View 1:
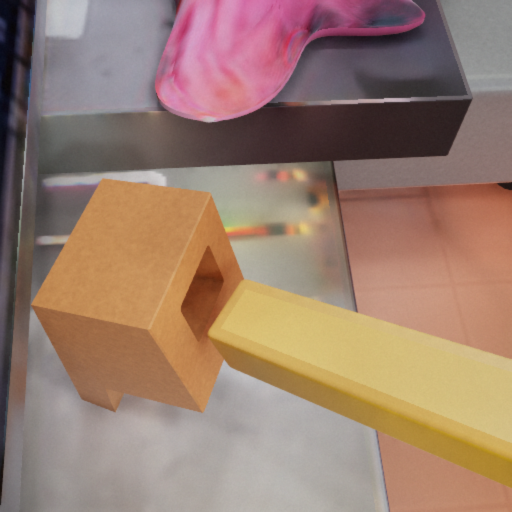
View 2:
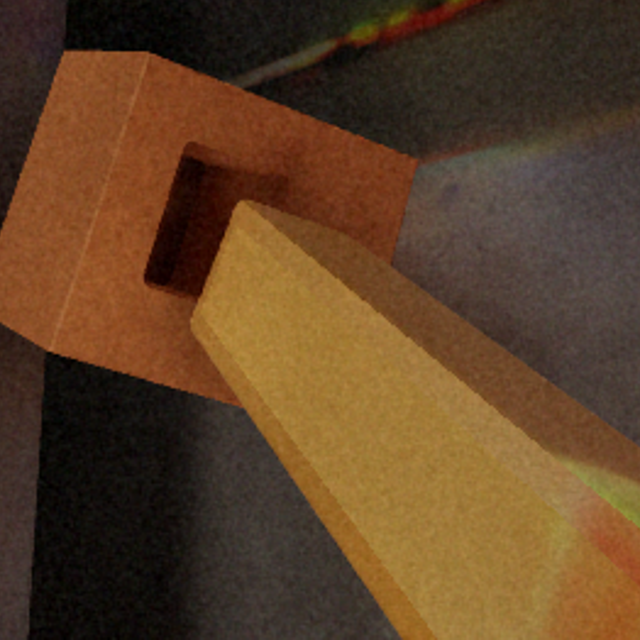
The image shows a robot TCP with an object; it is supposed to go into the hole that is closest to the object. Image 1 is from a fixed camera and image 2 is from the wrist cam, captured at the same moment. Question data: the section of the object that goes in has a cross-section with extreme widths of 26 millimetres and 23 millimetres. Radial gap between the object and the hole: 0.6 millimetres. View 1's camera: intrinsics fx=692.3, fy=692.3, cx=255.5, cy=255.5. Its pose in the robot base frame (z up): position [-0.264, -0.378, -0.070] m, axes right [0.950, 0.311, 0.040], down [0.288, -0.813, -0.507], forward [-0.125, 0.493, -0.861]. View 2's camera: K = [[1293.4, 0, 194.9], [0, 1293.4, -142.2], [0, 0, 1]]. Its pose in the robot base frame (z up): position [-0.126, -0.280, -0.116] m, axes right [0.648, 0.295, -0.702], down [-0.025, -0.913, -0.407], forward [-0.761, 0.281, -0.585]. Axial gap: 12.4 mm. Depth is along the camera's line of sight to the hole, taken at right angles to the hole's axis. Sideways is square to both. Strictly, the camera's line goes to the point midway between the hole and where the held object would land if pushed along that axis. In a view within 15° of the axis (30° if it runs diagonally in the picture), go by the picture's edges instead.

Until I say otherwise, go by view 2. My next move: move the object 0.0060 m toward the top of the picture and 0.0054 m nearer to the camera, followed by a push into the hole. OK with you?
No. Swing the object's back end 12° toward the top of the picture and 8° further from the camera, pivoting on its leading end. Then make that move, and guide it straight in.
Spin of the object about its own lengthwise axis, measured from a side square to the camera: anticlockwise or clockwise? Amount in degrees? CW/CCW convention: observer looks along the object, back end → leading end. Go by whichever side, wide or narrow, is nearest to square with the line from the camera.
24° anticlockwise
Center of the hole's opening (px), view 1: (203, 294)
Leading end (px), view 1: (233, 322)
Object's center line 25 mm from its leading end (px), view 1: (294, 344)
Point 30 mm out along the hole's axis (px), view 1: (283, 309)
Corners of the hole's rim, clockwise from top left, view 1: (208, 243), (224, 280), (198, 343), (179, 309)
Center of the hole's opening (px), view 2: (218, 229)
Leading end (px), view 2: (267, 279)
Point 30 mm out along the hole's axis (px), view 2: (302, 252)
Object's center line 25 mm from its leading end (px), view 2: (317, 330)
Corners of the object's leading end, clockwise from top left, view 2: (235, 195), (346, 234), (298, 363), (185, 326)
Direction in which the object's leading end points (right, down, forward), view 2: [-0.27, -0.01, 0.96]
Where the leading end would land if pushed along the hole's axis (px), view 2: (234, 269)
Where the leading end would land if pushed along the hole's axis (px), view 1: (201, 316)
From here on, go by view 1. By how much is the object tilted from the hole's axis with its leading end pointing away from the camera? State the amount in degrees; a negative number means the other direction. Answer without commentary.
12
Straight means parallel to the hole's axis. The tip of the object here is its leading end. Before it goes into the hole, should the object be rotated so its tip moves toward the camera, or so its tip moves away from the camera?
It should be rotated so its tip moves toward the camera.
